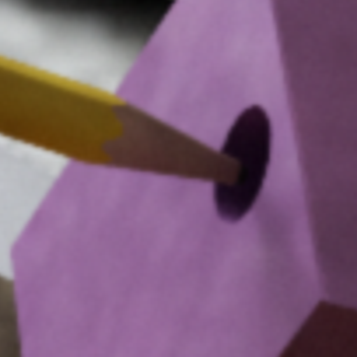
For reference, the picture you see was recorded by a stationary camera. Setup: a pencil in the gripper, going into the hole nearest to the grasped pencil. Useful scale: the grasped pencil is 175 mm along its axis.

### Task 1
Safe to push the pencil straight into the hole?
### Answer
No. Swing the pencil's back end 4° toward the bottom of the picture, pivoting on its leading end. Move the pencil 5.2 mm to the far side. Then slide it straight in.
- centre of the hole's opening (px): (242, 164)
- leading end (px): (248, 177)
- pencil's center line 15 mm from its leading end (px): (115, 134)
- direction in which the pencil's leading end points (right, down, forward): [0.89, 0.31, 0.35]
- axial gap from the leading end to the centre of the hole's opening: 1.4 mm
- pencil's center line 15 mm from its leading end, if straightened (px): (112, 144)
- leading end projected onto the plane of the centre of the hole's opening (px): (260, 180)
